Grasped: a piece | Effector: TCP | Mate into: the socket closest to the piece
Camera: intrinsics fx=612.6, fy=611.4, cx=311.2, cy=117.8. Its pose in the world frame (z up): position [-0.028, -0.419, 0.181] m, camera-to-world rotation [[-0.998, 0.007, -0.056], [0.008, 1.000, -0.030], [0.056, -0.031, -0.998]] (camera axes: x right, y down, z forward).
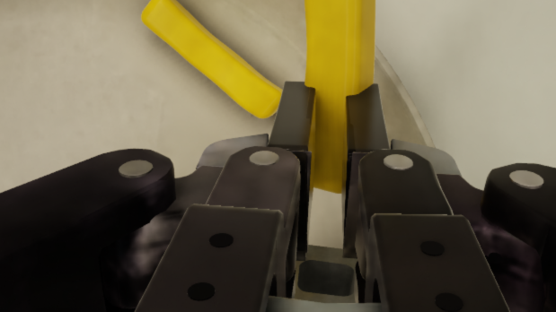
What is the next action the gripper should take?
Tilt the piece's rear end 7° to the right and 6° toward the viewer, pivoting on its leading end. Twist it 26° anticlockwise, as seen from its rear end. Move the piece 2.2 mm to the right and 3.5 mm away from the viewer. Then push it straight in.

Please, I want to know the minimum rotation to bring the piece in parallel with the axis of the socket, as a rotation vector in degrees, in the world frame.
[-7, -2, -5]

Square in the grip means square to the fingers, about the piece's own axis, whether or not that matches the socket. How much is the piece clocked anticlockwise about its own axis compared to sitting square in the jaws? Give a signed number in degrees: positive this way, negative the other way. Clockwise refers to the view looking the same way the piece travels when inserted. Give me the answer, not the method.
-25

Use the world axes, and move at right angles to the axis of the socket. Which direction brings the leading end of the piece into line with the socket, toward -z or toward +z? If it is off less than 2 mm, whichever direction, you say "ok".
-z

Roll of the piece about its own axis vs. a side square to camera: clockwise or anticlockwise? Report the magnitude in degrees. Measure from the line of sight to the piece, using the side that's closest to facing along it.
Clockwise, 24°

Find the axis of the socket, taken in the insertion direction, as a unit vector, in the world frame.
[0.11, 0.89, -0.45]

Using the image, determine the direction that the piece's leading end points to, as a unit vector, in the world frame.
[0.01, 0.94, -0.34]

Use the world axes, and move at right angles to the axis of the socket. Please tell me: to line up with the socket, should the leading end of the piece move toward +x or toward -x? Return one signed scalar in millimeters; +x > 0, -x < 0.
-2.8

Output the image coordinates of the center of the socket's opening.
(326,277)

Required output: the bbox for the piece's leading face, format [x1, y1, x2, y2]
[303, 176, 361, 198]

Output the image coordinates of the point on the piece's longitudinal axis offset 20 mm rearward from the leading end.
(336,104)

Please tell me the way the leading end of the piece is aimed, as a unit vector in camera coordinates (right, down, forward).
[-0.02, 0.95, 0.31]

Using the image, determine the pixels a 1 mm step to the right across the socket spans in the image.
3.9

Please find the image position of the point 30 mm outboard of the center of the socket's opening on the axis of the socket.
(344,177)

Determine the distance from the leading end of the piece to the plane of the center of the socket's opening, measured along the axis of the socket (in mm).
28.8 mm

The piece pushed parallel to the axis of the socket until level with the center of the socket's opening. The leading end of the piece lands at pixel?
(316,284)

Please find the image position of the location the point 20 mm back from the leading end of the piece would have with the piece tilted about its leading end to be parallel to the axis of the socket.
(346,109)
